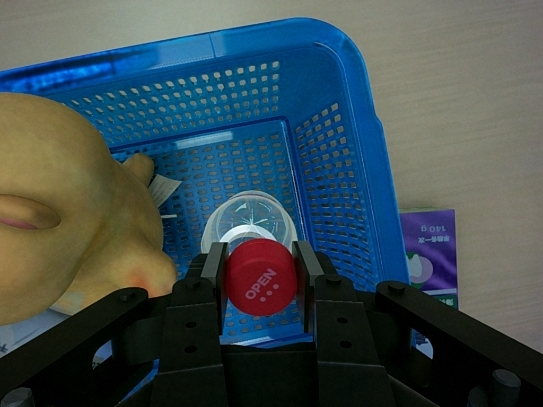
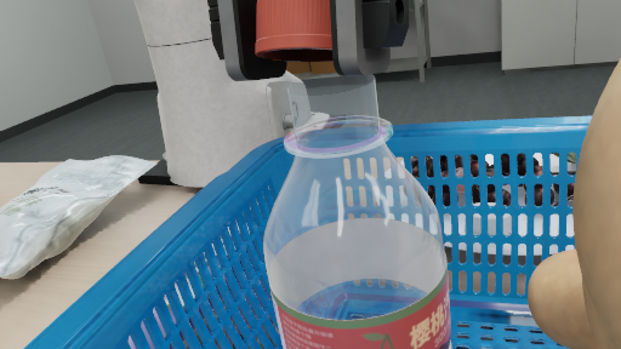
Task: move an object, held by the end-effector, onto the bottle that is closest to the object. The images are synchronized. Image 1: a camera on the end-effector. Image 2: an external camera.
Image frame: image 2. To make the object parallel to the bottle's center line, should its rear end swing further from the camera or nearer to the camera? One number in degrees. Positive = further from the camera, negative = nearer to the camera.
-18
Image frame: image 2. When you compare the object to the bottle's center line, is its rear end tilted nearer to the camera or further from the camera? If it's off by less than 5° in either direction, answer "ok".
further
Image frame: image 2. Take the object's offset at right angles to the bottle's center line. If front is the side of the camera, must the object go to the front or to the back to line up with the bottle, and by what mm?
To the front, 2.9 mm.
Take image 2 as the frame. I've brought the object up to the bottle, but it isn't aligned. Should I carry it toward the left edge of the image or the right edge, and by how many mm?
The right edge, 5.3 mm
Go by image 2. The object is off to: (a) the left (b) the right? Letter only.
a
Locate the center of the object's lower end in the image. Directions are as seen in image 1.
(260, 267)
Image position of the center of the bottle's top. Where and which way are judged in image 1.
(248, 257)
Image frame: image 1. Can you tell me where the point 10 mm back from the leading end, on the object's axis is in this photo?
(261, 281)
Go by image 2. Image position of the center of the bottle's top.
(337, 132)
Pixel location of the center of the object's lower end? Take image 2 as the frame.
(307, 55)
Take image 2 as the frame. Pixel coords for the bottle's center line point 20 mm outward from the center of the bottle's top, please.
(327, 64)
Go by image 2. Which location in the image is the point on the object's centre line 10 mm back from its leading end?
(307, 19)
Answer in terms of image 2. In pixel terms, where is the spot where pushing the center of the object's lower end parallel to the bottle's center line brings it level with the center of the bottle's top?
(319, 132)
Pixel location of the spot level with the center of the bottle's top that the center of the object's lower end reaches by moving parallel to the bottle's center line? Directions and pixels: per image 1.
(260, 257)
